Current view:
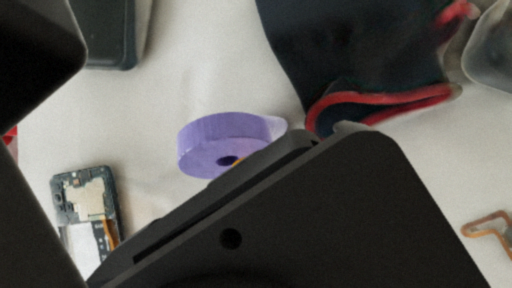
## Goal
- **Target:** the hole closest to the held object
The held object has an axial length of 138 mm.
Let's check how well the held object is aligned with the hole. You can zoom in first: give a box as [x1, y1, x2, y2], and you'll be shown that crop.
[200, 110, 300, 210]
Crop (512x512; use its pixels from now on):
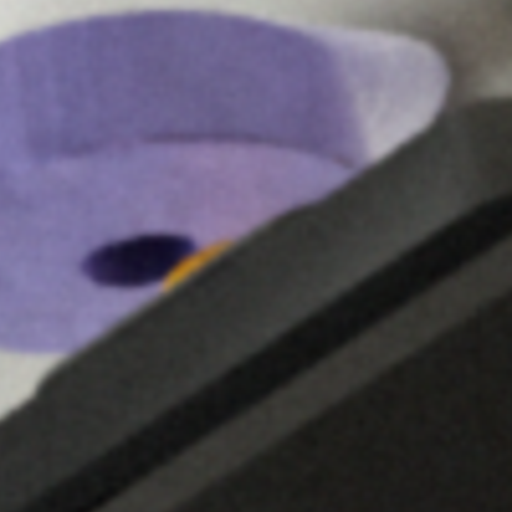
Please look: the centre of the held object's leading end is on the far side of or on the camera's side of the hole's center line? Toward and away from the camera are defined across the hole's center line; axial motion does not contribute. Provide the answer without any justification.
camera's side
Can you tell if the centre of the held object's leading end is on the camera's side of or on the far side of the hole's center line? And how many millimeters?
camera's side, 3.5 mm
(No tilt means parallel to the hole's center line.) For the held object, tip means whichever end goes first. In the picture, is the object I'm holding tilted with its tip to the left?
Yes
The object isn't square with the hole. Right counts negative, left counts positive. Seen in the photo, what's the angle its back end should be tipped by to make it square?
16°
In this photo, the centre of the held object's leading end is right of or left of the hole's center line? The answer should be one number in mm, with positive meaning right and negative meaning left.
6.8
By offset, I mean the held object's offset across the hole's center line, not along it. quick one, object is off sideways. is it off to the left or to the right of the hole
to the right
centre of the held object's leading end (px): [206, 263]
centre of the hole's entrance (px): [142, 261]
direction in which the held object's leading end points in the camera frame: [-0.44, -0.80, 0.41]
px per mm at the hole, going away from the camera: 3.7
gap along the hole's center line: 3.0 mm
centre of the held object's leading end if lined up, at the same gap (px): [146, 286]
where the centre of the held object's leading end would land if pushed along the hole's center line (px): [202, 239]
